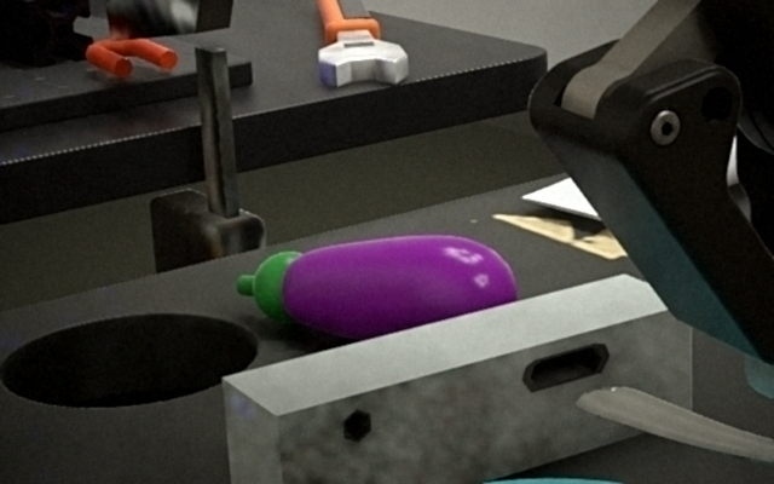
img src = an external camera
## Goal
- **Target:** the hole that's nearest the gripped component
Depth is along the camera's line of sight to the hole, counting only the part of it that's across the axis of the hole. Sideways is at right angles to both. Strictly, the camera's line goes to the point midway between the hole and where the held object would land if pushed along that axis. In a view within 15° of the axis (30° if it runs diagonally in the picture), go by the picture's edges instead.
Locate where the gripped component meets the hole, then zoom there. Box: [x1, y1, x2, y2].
[404, 114, 774, 484]
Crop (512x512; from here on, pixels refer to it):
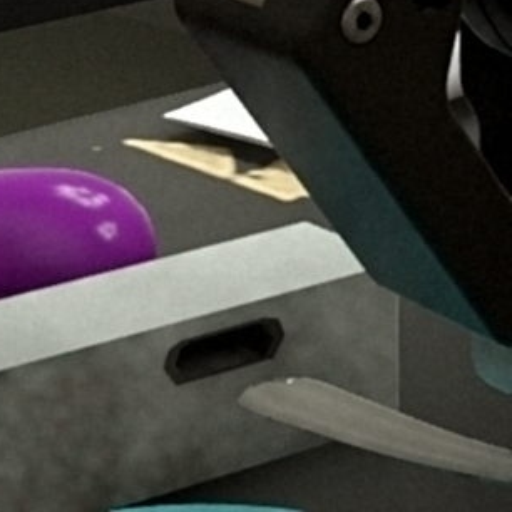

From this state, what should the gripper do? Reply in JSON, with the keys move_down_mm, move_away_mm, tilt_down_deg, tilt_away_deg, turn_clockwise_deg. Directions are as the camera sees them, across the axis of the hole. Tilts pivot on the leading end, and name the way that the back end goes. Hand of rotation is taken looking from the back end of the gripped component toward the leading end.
{"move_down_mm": -2.6, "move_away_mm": -1.9, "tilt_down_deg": 4, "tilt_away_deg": 4, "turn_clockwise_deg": 0}

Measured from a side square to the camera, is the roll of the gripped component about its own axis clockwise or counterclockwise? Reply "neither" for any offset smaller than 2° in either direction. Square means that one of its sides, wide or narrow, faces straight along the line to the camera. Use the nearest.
counterclockwise

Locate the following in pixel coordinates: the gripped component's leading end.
(263, 387)

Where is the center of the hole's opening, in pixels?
(224, 350)

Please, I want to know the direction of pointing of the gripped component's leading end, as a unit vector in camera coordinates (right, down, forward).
[-0.47, -0.15, 0.87]

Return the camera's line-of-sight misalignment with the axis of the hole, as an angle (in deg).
40°

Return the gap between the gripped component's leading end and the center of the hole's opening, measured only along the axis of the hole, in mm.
11 mm

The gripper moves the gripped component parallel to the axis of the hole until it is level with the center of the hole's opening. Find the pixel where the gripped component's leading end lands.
(225, 368)

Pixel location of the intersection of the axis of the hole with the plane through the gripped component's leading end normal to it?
(262, 369)
